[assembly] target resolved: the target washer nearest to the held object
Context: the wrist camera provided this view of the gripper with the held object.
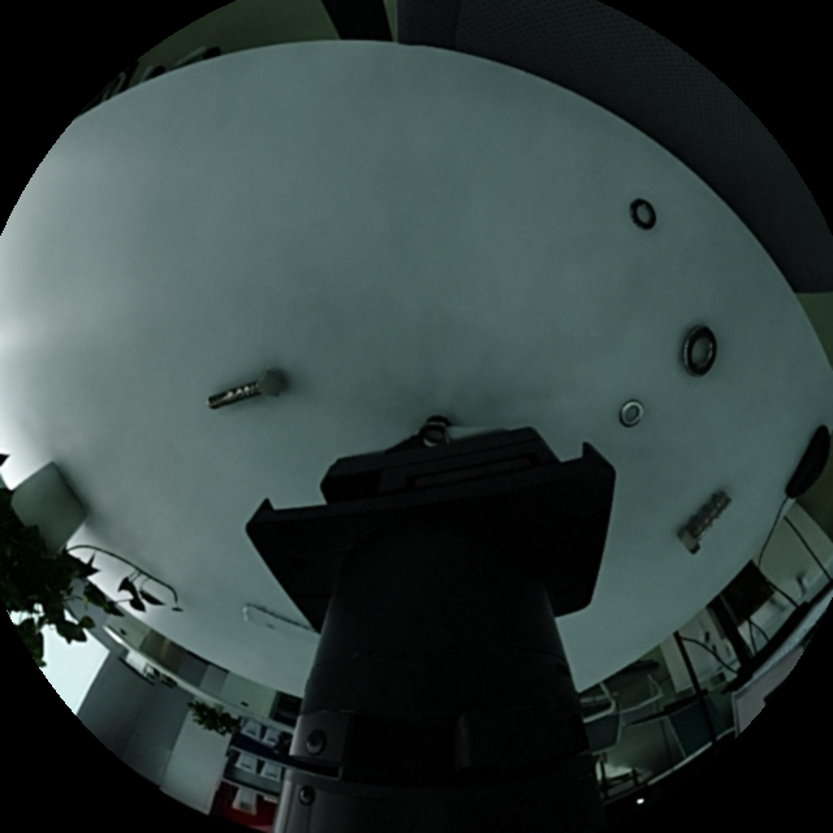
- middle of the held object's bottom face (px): (433, 437)
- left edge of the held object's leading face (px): (415, 437)
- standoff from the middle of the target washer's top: 14 mm
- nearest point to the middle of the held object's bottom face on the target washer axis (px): (437, 442)
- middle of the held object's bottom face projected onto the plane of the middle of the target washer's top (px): (433, 426)
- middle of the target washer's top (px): (437, 431)
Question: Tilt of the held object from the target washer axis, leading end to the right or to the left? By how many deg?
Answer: 3° left
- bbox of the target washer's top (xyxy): [421, 416, 454, 445]
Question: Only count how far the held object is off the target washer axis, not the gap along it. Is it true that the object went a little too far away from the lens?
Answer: No
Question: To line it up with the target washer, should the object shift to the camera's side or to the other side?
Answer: the other side
